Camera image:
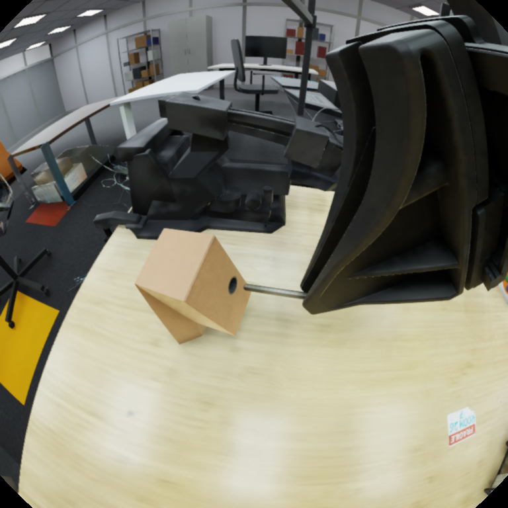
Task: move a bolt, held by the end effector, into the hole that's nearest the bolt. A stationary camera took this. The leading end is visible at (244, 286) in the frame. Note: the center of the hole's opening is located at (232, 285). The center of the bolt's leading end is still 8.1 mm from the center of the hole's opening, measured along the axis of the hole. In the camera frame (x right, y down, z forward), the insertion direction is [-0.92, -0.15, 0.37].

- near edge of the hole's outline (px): (229, 284)
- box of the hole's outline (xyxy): [229, 277, 236, 293]
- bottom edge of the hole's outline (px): (231, 293)
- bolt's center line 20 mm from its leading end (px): (275, 291)
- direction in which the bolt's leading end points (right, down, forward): [-0.91, -0.08, 0.41]
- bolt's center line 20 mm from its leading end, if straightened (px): (275, 293)
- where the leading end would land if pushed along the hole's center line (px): (233, 284)
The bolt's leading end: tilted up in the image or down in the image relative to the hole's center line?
down
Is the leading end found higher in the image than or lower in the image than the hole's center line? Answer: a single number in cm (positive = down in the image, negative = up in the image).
-0.08
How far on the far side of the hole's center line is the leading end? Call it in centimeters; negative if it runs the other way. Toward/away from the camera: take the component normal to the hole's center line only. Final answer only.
-0.02
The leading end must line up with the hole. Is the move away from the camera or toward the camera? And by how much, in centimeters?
0.02 cm away
